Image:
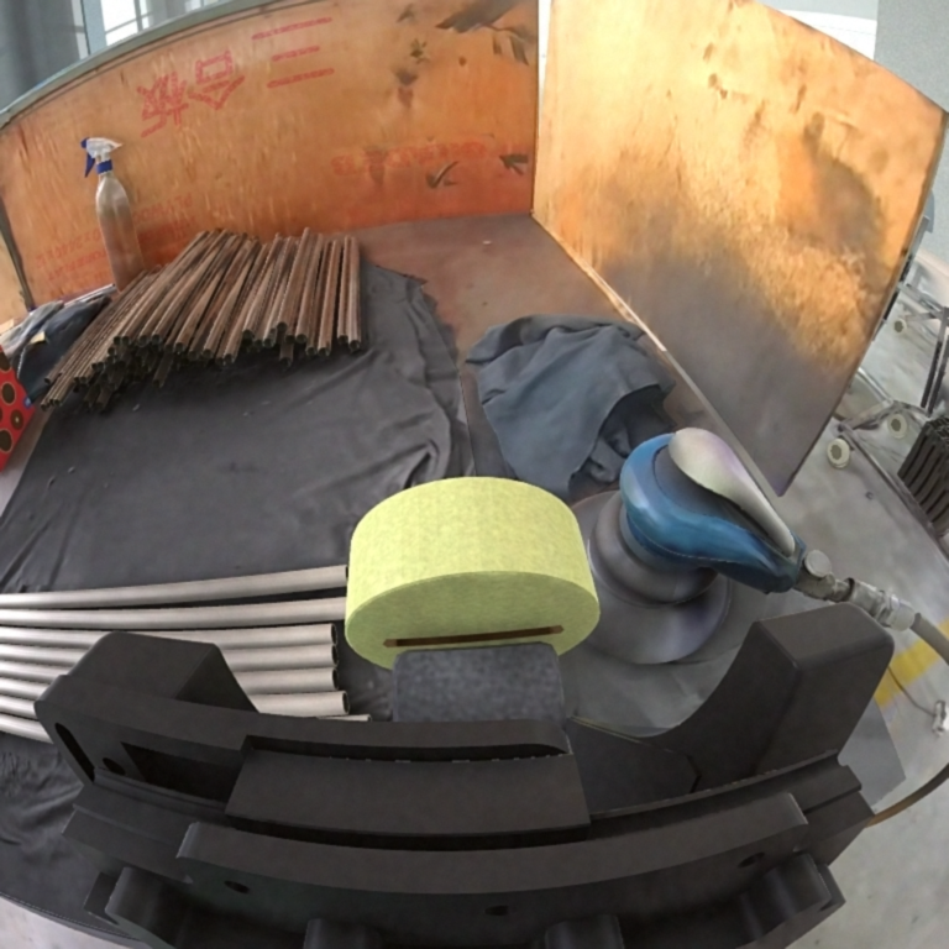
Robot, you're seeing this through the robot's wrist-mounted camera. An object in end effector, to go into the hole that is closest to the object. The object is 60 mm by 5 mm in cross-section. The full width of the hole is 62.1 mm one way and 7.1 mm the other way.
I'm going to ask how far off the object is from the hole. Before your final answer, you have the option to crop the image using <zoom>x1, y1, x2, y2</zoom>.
<zoom>340, 540, 640, 840</zoom>
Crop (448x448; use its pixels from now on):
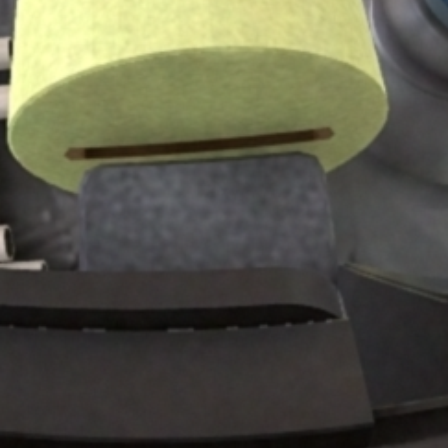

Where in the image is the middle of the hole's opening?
[200, 146]

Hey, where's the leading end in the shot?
[200, 158]

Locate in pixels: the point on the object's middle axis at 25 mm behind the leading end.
[208, 258]

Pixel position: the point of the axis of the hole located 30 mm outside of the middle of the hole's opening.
[210, 258]

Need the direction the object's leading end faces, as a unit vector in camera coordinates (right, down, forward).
[-0.07, -0.79, 0.61]

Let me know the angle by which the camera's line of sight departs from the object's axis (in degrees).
73°

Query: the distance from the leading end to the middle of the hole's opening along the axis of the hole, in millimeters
6 mm

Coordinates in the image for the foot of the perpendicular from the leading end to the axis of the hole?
[202, 167]

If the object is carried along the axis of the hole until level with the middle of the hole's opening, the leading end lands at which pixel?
[198, 136]

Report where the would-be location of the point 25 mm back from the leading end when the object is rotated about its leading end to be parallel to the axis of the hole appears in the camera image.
[210, 255]

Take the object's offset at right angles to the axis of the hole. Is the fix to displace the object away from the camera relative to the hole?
Yes

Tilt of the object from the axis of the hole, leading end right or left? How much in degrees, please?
right, 1°

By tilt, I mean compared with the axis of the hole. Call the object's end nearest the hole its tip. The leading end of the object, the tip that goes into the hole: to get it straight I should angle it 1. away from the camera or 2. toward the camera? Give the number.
1

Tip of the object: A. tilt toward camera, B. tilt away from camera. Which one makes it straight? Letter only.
B
